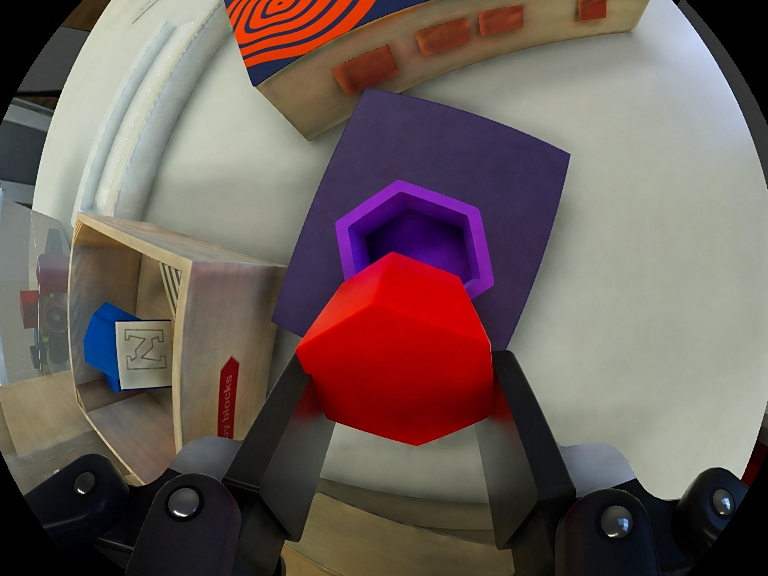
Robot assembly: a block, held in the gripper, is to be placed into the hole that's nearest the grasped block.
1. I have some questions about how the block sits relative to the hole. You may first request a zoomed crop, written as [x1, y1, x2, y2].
[270, 130, 610, 470]
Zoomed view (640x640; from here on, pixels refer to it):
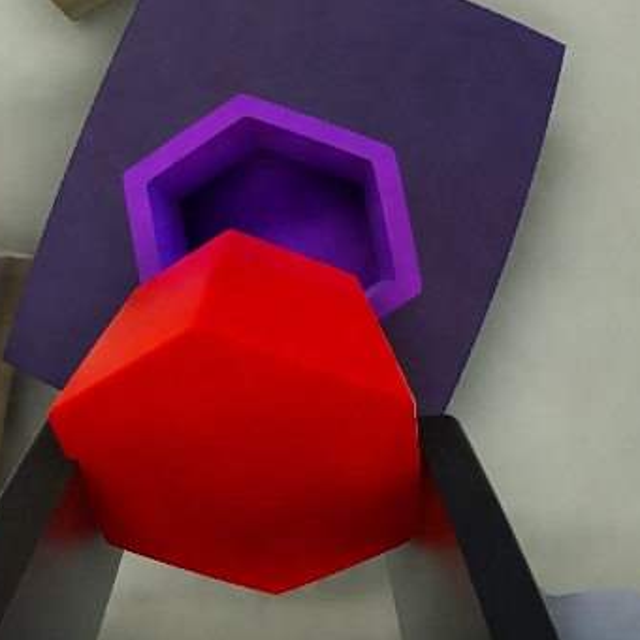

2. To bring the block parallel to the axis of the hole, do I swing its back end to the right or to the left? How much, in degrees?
5 deg left

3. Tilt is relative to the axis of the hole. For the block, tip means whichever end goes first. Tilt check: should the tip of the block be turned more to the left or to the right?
right

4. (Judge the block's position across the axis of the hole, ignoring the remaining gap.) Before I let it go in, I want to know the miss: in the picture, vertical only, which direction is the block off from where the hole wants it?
Down

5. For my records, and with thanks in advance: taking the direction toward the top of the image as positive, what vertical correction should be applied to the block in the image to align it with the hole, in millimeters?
+17 mm

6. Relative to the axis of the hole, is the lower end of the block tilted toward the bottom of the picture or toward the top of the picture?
Up

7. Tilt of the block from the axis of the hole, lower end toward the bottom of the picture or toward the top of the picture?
Up
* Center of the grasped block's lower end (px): (256, 332)
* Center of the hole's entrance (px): (268, 228)
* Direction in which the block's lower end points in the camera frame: [0.10, -0.33, 0.94]

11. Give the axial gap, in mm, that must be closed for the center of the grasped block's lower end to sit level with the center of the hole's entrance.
Unclear from nearly end-on: about 0 to 9 mm. A look from the side would settle it.
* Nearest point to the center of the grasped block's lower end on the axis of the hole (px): (265, 225)
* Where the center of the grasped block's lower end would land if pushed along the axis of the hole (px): (259, 329)
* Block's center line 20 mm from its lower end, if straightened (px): (238, 346)
